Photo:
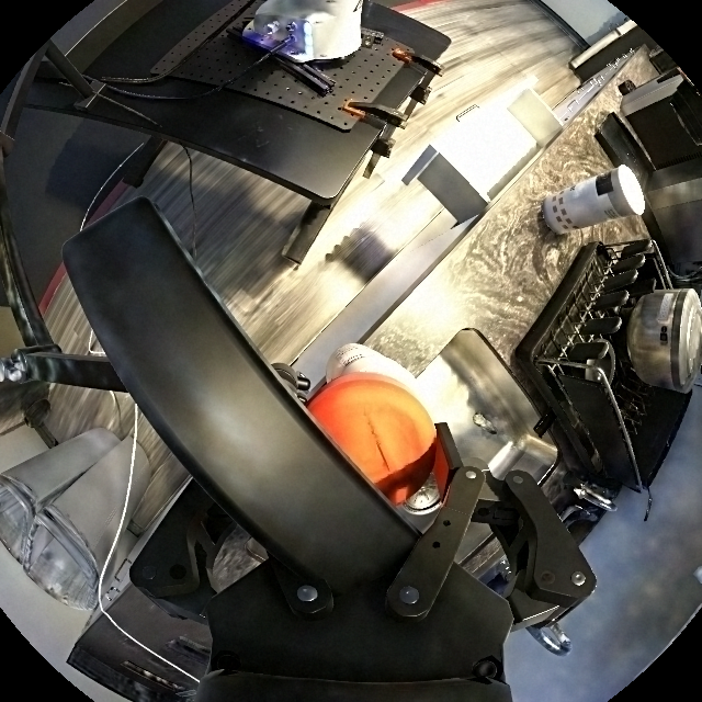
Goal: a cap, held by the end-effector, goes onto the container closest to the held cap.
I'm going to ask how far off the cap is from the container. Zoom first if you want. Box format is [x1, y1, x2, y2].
[230, 290, 470, 530]
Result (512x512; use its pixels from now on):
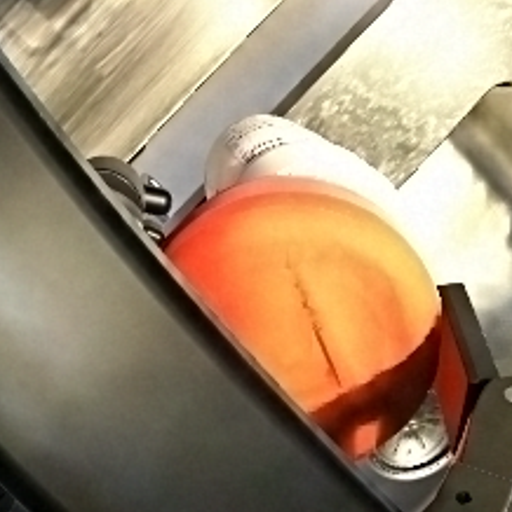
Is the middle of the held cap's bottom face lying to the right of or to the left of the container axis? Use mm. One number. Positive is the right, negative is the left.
-24.6
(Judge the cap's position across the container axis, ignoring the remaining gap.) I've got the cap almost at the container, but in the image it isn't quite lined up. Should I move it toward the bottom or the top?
bottom
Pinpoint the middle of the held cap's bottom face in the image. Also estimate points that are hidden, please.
(290, 303)
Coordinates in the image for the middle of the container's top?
(326, 246)
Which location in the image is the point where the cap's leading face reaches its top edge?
(292, 172)
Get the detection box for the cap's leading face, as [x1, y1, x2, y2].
[159, 173, 422, 415]
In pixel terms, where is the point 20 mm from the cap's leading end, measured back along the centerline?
(288, 332)
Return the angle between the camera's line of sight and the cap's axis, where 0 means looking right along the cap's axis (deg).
21
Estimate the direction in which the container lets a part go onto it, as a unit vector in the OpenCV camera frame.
[-0.15, -0.11, 0.98]
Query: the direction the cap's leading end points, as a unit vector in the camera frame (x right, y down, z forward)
[0.07, -0.10, 0.99]
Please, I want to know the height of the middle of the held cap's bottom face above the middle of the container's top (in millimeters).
56.3
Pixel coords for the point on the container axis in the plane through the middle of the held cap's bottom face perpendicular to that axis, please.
(376, 301)
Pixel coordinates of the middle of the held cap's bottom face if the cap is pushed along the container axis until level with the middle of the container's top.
(259, 245)
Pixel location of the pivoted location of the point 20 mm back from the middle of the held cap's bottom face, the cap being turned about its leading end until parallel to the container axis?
(306, 332)
